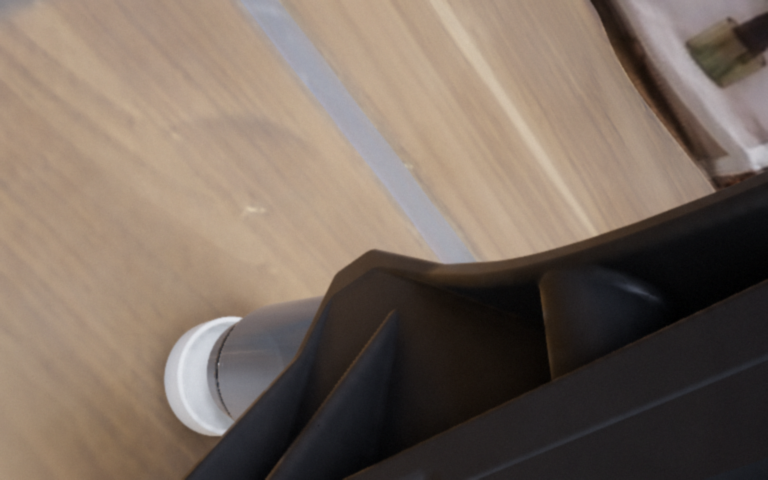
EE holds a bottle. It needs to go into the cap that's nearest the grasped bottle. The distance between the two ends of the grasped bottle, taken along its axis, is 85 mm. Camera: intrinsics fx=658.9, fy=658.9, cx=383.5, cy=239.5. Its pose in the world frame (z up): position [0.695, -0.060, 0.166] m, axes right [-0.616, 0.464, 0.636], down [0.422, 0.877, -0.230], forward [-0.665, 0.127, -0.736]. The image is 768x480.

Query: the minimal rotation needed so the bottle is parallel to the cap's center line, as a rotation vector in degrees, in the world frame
[2, -6, 0]

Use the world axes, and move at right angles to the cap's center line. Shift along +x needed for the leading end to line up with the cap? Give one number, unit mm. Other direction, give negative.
0.3

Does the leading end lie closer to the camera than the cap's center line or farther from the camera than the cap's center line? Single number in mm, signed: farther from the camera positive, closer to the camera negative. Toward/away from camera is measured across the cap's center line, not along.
0.3

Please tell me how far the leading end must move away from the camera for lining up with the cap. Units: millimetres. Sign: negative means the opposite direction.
-0.3

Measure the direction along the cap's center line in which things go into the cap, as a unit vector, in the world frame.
[0.00, 0.00, -1.00]

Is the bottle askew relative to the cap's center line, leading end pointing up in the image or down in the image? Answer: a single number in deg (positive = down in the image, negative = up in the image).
-4

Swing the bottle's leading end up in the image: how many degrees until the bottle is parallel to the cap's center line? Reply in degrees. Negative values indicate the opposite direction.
-4

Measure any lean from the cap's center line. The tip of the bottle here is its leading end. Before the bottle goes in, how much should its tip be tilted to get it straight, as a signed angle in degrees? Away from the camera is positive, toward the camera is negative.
-4°

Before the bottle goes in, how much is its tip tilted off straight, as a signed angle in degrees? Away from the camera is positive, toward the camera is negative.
+4°
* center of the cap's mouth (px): (234, 374)
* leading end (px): (257, 370)
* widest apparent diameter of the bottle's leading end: 107 px
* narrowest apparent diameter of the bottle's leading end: 95 px
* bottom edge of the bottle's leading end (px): (262, 423)
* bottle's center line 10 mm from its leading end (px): (272, 370)
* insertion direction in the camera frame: [-0.64, 0.23, 0.74]
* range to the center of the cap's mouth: 20.9 cm
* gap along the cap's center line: 13.2 mm
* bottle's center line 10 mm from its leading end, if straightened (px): (274, 367)
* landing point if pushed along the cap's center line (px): (235, 373)
